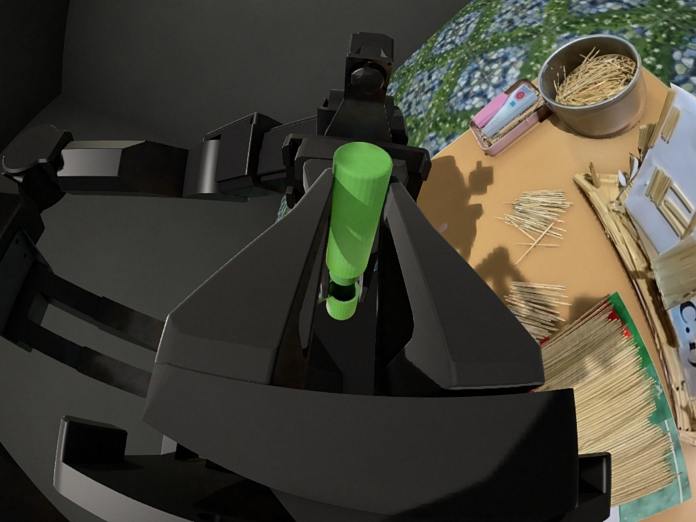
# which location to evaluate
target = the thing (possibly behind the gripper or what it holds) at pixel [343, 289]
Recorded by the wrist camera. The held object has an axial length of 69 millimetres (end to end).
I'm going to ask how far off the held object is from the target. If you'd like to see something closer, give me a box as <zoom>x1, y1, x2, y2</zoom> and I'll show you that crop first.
<zoom>230, 200, 410, 380</zoom>
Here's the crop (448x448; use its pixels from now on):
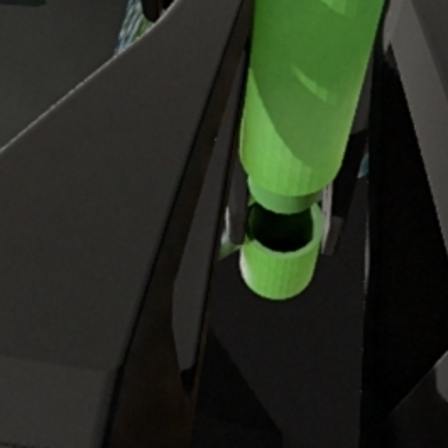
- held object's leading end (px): (285, 181)
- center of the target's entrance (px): (283, 222)
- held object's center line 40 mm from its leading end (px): (308, 43)
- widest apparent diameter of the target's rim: 69 px
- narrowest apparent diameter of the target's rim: 59 px
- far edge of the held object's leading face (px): (290, 150)
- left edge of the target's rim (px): (249, 216)
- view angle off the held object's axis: 32 degrees
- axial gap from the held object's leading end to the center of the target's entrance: 29.3 mm
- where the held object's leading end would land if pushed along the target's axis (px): (276, 248)
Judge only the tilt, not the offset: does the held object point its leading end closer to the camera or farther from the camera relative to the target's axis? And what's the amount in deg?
0 degrees
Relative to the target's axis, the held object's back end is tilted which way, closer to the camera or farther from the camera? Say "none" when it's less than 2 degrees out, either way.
none
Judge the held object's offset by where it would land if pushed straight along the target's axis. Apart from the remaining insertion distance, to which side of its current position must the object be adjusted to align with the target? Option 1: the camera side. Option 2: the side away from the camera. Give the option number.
2
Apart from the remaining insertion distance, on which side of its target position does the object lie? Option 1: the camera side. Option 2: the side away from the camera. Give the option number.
1
